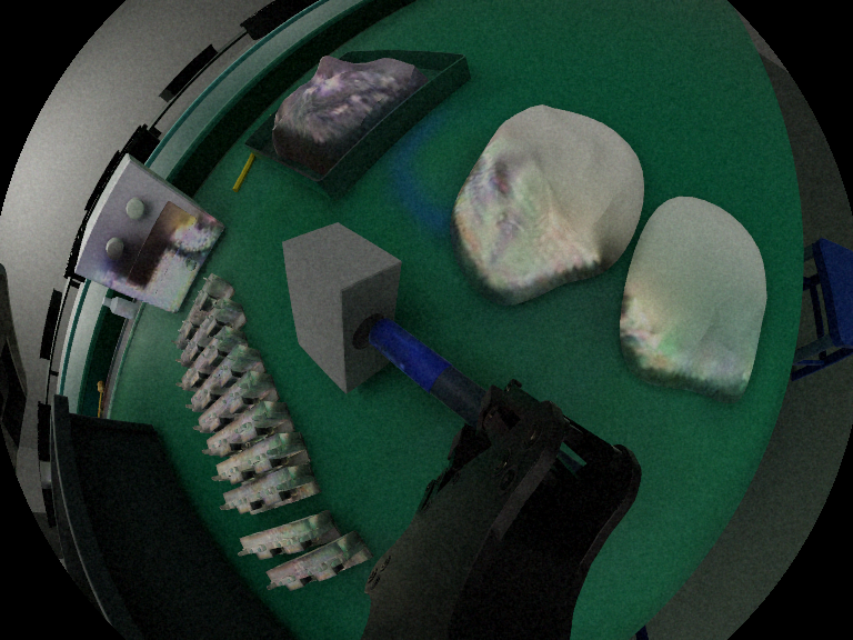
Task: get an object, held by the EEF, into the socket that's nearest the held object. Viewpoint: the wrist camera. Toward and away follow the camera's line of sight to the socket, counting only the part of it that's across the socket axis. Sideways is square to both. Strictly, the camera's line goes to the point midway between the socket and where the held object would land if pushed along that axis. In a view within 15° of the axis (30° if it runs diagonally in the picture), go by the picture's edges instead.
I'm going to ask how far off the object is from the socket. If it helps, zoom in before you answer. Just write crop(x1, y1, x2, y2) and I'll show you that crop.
crop(330, 240, 500, 410)
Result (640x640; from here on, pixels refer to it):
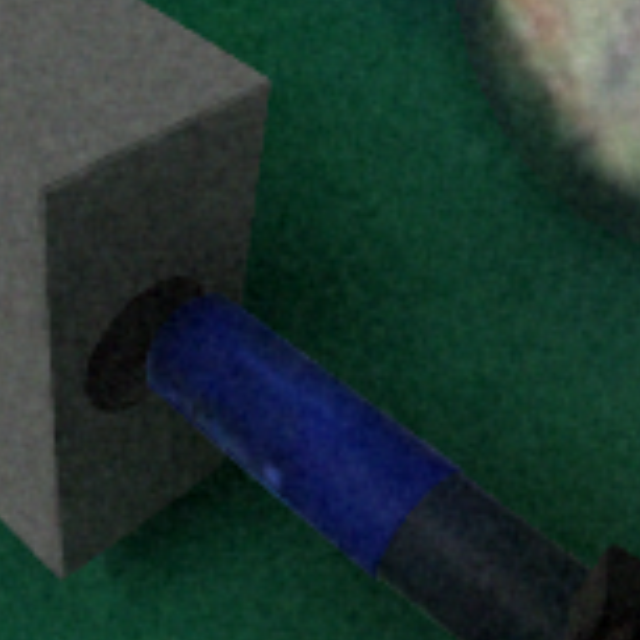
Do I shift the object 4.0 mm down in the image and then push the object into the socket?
Yes. It's already straight, so go ahead.
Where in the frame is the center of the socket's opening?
[147, 345]
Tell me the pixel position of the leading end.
[184, 339]
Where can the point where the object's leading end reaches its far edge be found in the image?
[206, 357]
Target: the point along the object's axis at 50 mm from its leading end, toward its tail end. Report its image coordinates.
[468, 562]
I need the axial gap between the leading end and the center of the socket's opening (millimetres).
2.8 mm
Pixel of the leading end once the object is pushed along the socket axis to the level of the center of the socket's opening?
[171, 327]
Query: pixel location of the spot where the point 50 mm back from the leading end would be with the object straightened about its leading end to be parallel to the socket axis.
[468, 563]
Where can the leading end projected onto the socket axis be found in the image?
[161, 357]
